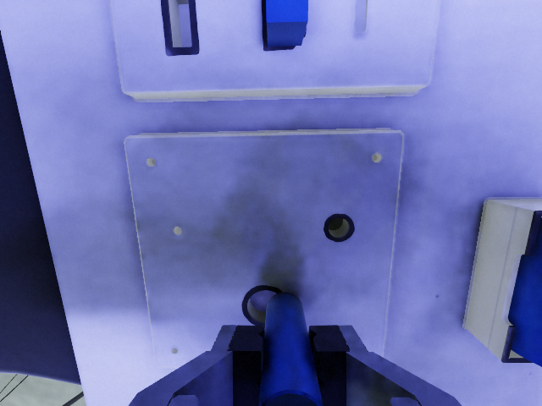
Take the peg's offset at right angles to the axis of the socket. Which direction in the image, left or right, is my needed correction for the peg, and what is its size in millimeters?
Left, 8.5 mm
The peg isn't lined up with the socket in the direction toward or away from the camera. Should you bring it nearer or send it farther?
Farther
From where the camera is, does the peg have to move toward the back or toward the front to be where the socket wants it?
back
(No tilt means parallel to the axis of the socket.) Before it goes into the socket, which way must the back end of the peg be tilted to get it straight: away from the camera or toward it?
The back end must be tilted 6° away from the camera.
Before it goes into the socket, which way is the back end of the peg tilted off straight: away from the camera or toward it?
The back end is tilted 6° toward the camera.
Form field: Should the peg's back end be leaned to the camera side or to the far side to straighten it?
The back end should be leaned 6° to the far side.
